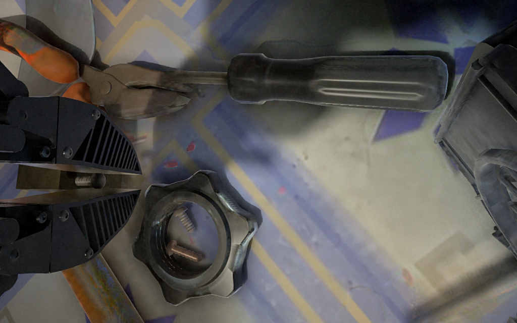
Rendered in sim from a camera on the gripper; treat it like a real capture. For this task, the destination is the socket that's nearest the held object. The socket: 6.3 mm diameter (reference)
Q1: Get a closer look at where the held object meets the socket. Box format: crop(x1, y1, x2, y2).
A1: crop(50, 130, 150, 230)
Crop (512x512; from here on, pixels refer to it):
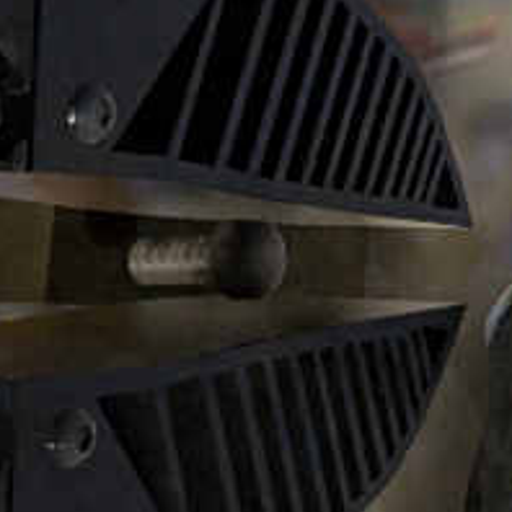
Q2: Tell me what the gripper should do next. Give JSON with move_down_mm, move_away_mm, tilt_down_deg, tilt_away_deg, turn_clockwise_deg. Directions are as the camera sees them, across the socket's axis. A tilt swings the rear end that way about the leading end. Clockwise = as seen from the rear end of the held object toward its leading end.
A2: {"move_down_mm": -4.2, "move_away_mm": -0.1, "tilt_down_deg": 1, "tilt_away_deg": 0, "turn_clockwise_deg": 0}
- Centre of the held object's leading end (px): (131, 261)
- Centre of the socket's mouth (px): (112, 218)
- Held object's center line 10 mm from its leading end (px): (213, 259)
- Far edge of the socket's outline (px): (138, 218)
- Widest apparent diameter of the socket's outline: 65 px
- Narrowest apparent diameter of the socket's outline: 52 px
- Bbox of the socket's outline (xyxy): [85, 185, 138, 250]
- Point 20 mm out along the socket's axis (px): (275, 215)
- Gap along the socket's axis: 2.4 mm
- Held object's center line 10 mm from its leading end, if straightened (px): (212, 261)
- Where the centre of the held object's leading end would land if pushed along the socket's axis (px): (113, 261)
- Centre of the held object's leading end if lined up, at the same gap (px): (131, 217)
